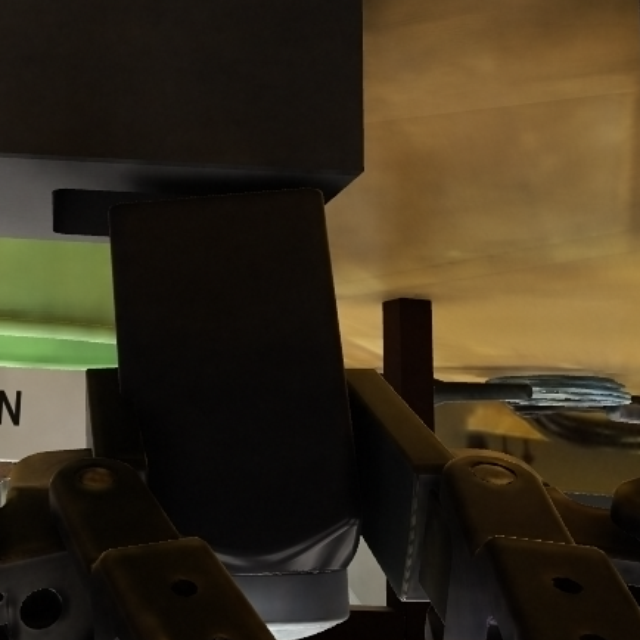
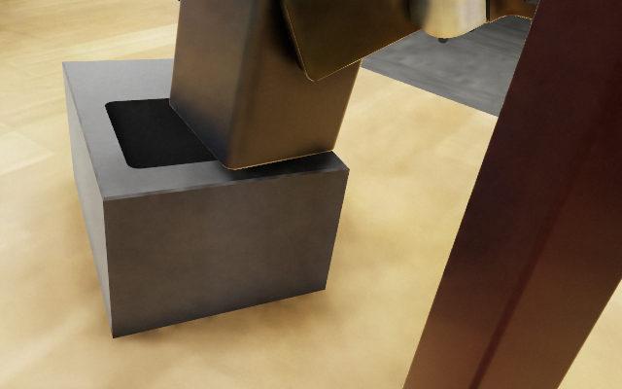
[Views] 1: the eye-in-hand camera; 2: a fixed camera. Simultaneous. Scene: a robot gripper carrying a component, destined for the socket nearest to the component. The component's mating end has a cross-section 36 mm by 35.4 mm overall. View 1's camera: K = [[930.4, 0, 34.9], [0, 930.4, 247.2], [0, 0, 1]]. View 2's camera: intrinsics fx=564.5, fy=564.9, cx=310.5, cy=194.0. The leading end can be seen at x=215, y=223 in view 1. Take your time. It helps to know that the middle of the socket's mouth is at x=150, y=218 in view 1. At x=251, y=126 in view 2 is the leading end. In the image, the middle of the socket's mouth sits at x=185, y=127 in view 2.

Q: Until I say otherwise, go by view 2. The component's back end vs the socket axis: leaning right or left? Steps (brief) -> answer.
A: Leading end at x=251, y=126
30 mm back along its center line: x=272, y=22
If it were straight, that would be at x=261, y=19
The difference has a component of 10.2 px right
At about 4.02 px/mm, that's 10.2 / 4.02 = 2.5 mm
Its back end leans asin(2.5 / 30) = 5° that way, so its leading end points left
=> right
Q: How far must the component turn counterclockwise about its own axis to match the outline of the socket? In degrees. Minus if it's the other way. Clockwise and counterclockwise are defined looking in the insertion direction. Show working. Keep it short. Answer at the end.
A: Across its leading end, its midline runs from x=194, y=134 to x=302, y=118
Matched to the socket, that would run from x=189, y=128 to x=308, y=124
So it's rolled about 11° counterclockwise
=> -11
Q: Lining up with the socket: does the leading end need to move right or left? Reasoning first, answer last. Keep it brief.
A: Leading end at x=251, y=126, socket at x=185, y=127
Gap along the axis ≈ 4.2 mm
Pushed straight in, it lands at x=250, y=139
Its miss has a component of 65.4 px right
Scale that way ≈ 3.58 px/mm
Offset = 65.4 / 3.58 = 18.3 mm
=> left
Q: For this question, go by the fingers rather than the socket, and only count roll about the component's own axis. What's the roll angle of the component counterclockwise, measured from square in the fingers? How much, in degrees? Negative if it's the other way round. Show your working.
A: Across its leading end, its midline runs from x=194, y=134 to x=302, y=118
Square in the fingers, that would run from x=189, y=127 to x=308, y=124
So it's rolled about 11° counterclockwise
=> 11
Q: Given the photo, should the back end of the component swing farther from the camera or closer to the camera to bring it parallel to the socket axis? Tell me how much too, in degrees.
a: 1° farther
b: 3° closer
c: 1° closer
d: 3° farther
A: d
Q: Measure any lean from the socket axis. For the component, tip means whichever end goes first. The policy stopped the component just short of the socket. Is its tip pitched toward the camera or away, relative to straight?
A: Its tip is pitched away from the camera.
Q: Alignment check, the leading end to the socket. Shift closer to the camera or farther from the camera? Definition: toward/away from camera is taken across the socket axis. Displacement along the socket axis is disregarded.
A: farther
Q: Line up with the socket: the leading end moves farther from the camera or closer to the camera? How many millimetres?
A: 4.7 mm farther
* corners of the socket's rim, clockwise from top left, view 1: x=51, y=187, x=270, y=199, x=230, y=243, x=52, y=233
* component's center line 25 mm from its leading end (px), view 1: x=224, y=359
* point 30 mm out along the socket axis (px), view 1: x=144, y=368
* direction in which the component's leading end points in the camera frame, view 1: [-0.02, -0.97, 0.26]
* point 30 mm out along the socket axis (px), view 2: x=188, y=22
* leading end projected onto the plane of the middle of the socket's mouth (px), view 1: x=215, y=201
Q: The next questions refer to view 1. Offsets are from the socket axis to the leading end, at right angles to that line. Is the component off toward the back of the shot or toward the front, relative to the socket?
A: Toward the front
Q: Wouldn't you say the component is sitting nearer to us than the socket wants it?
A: Yes
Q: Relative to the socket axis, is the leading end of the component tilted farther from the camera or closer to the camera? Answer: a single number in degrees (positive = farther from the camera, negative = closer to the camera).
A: 3
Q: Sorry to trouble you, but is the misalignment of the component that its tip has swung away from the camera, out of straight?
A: Yes
